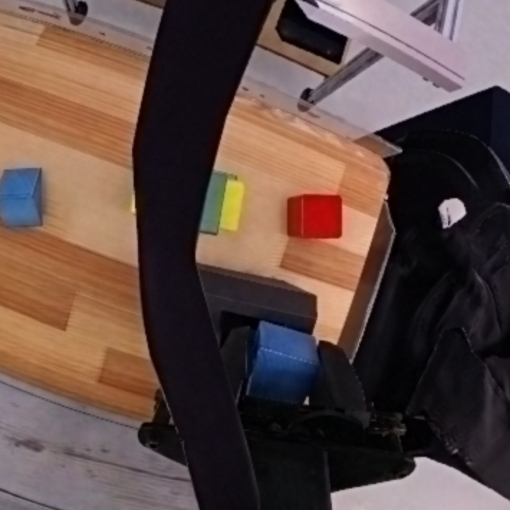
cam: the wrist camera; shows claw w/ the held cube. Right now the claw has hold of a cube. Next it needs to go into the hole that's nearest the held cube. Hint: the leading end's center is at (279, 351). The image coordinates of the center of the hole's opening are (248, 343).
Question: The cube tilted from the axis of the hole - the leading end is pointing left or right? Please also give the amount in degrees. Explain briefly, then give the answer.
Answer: Leading end at (279, 351)
30 mm back along its center line: (280, 382)
If it were straight, that would be at (273, 389)
The difference has a component of 5.0 px right
At about 2.26 px/mm, that's 5.0 / 2.26 = 2.2 mm
Its back end leans asin(2.2 / 30) = 4° that way, so its leading end points left
So: left, 4 degrees
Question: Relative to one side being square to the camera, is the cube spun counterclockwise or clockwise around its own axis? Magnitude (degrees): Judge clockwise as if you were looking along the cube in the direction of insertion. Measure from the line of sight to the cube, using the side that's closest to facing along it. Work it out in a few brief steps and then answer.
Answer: Across its leading end, its midline runs from (251, 343) to (305, 359)
Square to the camera, that would run from (250, 353) to (307, 350)
So it's rolled about 22° clockwise
So: clockwise, 22 degrees
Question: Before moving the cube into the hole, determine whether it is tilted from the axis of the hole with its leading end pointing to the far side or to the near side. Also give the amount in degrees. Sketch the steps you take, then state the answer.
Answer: If it were straight, the cube would be seen about 36° from end-on
It's seen about 27° from end-on
Its back end leans 36 - 27 = 9° to the near side, so its leading end points to the far side
So: far side, 9 degrees
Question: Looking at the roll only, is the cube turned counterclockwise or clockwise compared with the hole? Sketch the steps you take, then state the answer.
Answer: Across its leading end, its midline runs from (251, 343) to (305, 359)
Matched to the hole, that would run from (250, 346) to (306, 356)
So it's rolled about 8° clockwise
So: clockwise
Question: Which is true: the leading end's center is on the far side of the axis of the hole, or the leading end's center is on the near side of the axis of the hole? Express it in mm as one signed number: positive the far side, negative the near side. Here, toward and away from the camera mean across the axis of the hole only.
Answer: -5.9
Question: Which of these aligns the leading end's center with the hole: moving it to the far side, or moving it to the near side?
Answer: far side
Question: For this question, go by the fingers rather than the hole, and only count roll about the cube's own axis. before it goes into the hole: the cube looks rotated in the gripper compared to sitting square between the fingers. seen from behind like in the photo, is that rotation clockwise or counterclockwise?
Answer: clockwise
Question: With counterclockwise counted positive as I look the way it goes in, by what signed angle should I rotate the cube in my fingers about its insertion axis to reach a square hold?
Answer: 9°
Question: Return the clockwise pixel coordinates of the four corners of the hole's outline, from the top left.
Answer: (221, 309), (287, 324), (274, 374), (213, 360)
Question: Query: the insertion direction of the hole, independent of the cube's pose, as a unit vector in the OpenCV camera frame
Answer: [0.09, -0.30, 0.95]
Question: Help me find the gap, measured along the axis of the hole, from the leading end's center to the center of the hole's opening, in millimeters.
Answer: 10.3 mm
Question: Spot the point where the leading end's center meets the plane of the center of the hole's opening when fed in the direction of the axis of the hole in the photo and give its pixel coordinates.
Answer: (280, 340)
